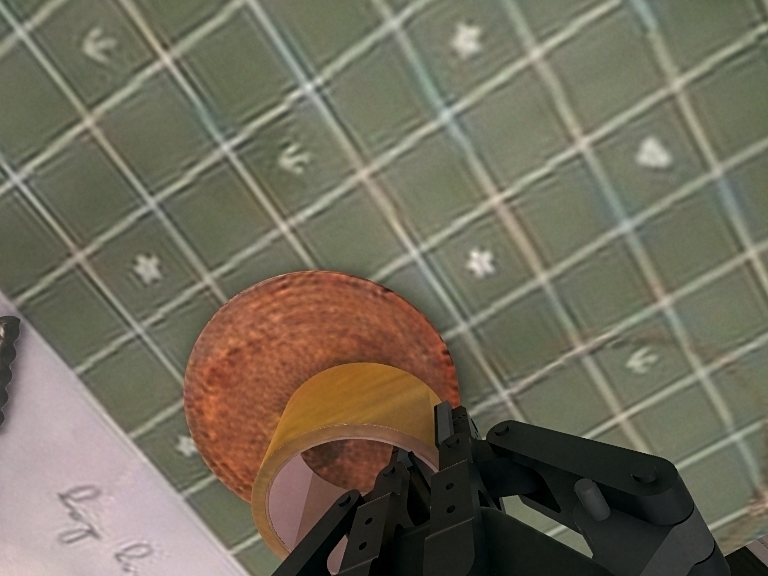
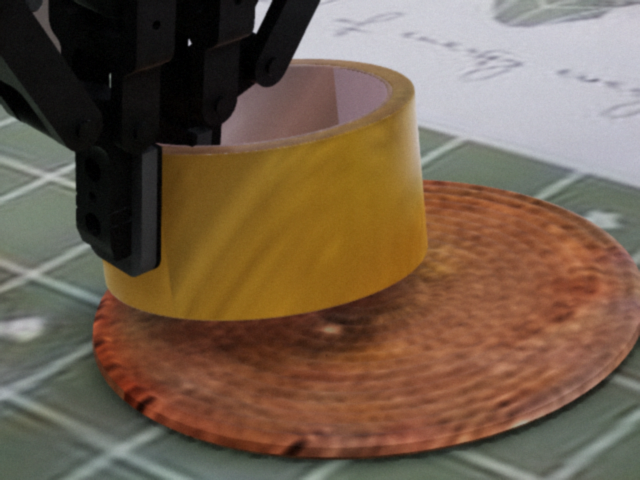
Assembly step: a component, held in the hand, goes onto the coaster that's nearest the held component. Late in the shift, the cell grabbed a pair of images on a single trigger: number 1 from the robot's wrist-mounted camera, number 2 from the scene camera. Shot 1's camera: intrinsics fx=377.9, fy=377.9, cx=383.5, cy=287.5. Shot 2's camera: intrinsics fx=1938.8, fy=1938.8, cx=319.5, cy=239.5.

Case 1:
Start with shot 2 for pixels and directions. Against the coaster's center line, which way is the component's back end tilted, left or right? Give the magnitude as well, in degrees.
Left, 1 degree
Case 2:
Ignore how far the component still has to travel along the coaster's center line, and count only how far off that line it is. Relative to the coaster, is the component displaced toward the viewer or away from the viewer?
Away from the viewer
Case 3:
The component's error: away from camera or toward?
Away from the camera.
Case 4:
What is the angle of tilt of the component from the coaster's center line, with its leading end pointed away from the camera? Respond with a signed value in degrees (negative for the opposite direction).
-7
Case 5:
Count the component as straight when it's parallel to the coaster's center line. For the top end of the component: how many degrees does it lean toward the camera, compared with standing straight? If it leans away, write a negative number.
-7°
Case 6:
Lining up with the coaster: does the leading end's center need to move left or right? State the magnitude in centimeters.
Right, 2.70 cm
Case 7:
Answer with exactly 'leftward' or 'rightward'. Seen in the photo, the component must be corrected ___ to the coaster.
rightward
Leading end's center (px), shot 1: (365, 437)
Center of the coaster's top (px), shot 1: (321, 409)
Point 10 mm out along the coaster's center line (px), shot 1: (318, 418)
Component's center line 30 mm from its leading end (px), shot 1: (361, 482)
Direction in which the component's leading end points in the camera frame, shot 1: [0.02, -0.32, 0.95]
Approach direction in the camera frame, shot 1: [0.01, -0.21, 0.98]
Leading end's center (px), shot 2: (266, 259)
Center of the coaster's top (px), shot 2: (365, 293)
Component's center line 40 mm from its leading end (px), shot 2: (251, 123)
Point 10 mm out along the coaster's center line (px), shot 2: (363, 261)
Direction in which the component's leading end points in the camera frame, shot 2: [0.10, 0.94, 0.34]
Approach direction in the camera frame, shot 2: [0.08, 0.89, 0.45]
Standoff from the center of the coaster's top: 1.15 cm
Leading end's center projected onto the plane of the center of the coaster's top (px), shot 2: (270, 294)
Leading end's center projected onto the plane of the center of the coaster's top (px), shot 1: (366, 425)
